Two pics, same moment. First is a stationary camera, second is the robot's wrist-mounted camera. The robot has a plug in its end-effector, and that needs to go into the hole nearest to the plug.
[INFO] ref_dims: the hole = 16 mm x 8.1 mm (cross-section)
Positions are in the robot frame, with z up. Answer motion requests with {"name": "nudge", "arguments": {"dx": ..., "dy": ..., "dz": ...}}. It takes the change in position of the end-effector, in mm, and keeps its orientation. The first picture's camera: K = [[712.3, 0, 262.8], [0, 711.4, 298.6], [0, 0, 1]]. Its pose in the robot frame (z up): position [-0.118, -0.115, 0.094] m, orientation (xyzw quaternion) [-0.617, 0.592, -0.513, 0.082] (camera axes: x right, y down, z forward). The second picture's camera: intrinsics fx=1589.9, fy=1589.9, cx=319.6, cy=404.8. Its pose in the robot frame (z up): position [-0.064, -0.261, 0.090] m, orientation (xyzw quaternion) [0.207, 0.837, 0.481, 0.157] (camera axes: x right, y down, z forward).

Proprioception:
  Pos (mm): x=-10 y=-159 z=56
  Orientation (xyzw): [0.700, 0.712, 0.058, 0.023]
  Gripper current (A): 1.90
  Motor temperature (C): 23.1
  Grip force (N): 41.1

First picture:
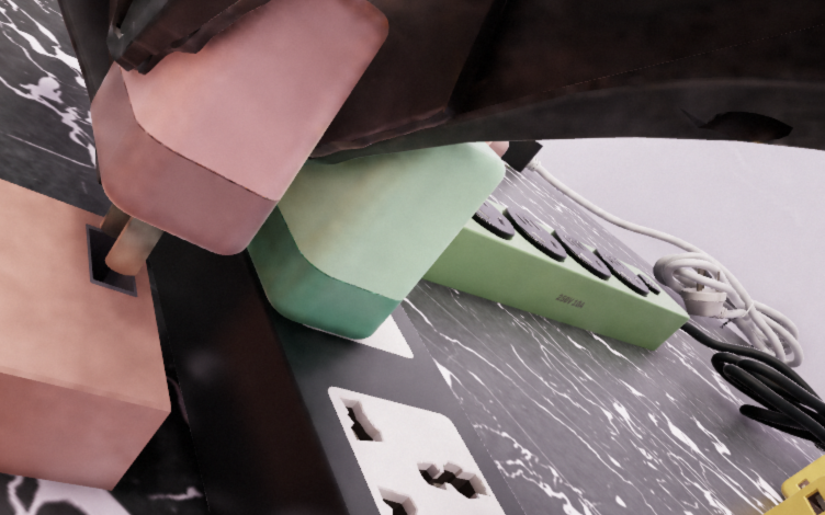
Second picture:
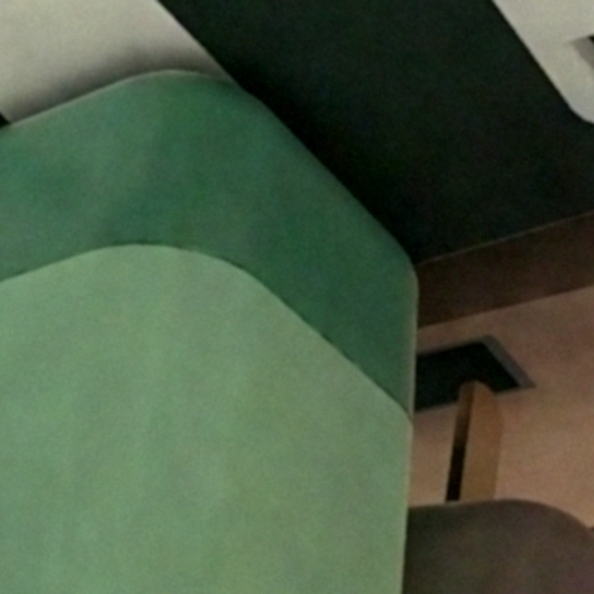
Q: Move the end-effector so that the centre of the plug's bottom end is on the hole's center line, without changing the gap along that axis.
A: {"name": "nudge", "arguments": {"dx": 0, "dy": 0, "dz": 0}}
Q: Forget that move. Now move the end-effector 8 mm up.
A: {"name": "nudge", "arguments": {"dx": 0, "dy": 0, "dz": 8}}
